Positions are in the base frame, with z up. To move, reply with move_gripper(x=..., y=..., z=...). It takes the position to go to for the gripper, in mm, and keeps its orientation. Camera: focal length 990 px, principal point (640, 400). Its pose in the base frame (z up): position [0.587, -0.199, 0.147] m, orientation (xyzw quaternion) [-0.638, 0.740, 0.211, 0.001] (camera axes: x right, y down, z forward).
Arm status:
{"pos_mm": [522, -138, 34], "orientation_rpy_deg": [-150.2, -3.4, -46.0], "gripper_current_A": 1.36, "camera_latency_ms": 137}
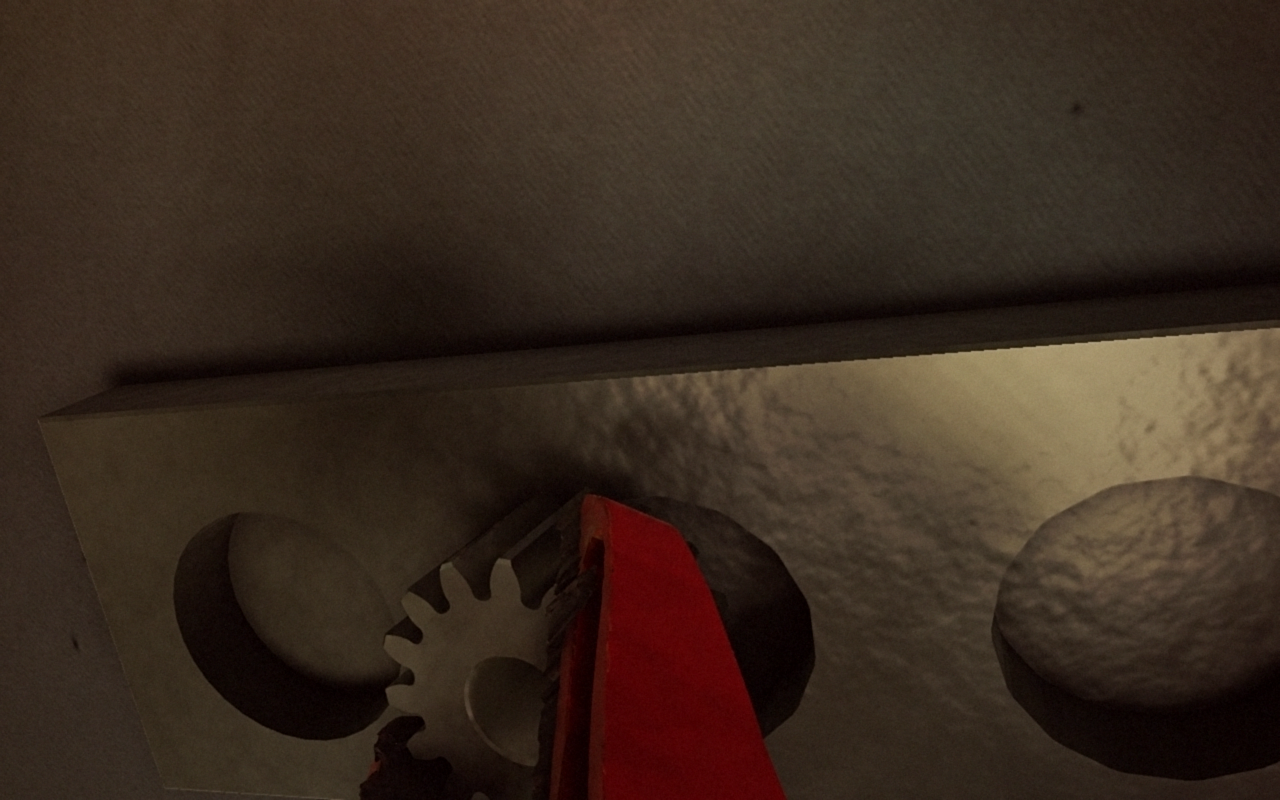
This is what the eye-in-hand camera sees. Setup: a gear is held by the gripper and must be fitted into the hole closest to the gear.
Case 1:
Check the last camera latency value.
137 ms
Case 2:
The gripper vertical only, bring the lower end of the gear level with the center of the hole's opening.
move_gripper(x=522, y=-138, z=30)
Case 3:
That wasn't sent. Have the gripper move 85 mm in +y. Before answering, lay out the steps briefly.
Now at [522, -138, 34]
Move by [0, 85, 0]
x: 522 + 0 = 522
y: -138 + 85 = -53
z: 34 + 0 = 34
So: move_gripper(x=522, y=-53, z=34)
